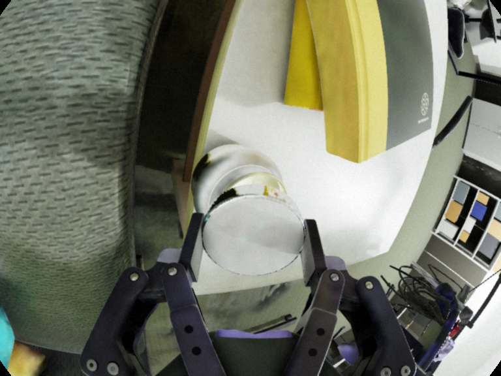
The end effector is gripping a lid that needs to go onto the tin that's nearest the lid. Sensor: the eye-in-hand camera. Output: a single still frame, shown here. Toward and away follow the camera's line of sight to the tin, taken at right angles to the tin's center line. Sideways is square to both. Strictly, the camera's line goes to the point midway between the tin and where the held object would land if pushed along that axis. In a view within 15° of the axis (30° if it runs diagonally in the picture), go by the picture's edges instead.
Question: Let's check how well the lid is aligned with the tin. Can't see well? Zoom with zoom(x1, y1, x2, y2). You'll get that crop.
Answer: zoom(150, 110, 320, 280)
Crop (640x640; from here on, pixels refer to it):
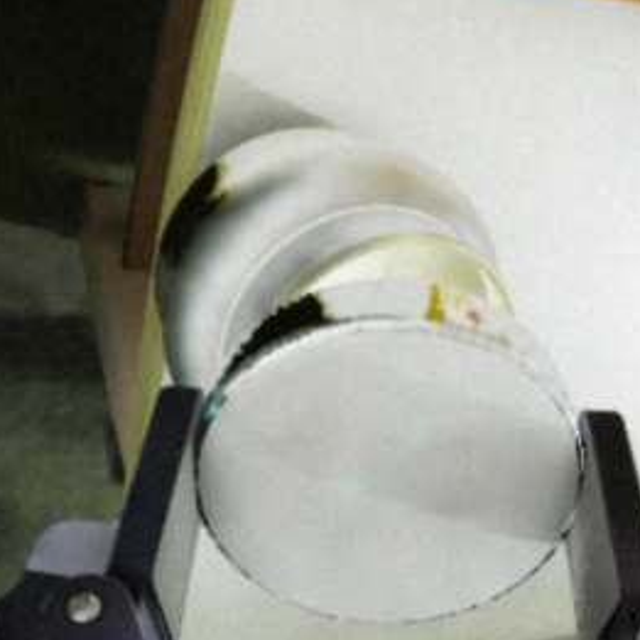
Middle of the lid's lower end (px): (388, 446)
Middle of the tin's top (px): (392, 382)
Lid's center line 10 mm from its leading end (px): (388, 483)
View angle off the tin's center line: 39.5 degrees
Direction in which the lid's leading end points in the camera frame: [0.01, -0.44, 0.90]
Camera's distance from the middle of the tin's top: 15.4 cm
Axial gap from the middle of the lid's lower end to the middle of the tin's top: 19.4 mm
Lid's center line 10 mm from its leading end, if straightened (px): (413, 479)
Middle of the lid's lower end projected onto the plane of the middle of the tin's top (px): (346, 390)
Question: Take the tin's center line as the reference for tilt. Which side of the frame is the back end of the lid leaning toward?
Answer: Left
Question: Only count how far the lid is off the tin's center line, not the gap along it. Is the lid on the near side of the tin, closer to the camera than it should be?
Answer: Yes
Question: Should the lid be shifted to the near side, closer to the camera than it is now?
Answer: No
